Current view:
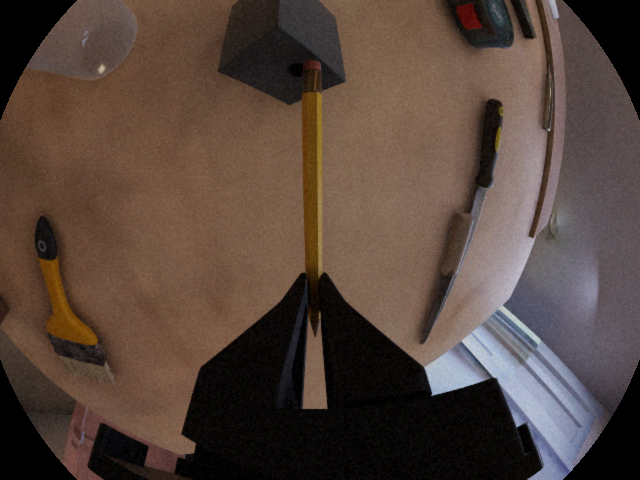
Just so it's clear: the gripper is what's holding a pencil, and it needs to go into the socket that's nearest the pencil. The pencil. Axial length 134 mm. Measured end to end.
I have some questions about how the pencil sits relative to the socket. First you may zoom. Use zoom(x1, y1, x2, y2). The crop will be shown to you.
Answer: zoom(240, 0, 390, 150)
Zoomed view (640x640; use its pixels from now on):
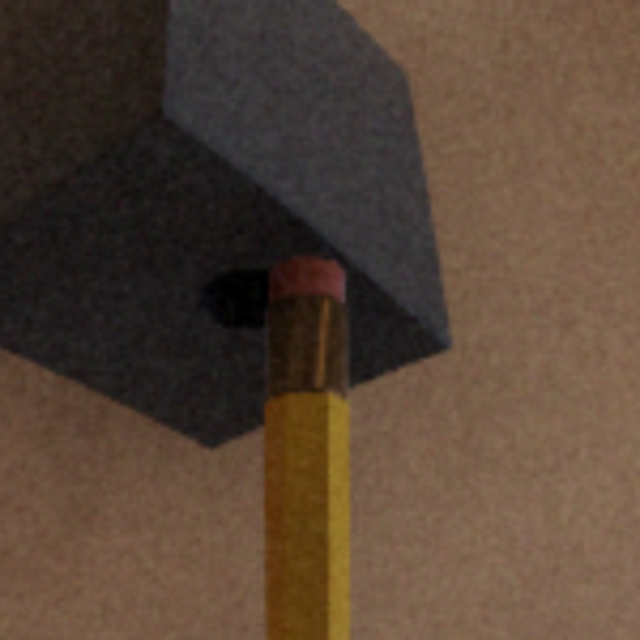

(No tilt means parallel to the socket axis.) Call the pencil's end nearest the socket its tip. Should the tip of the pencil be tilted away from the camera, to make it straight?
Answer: Yes

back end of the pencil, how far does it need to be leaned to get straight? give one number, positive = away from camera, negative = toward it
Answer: -20°

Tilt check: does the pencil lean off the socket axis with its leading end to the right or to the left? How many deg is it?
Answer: 3 degrees right

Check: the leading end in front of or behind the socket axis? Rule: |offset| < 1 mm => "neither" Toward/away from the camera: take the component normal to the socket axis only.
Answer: In front
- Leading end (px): [306, 269]
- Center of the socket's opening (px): [251, 299]
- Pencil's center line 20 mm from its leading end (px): [306, 461]
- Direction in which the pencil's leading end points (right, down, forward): [-0.01, -0.93, -0.37]
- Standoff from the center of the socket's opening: 4.2 mm
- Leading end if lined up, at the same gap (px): [252, 328]
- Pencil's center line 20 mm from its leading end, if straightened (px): [318, 433]
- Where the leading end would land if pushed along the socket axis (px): [304, 239]
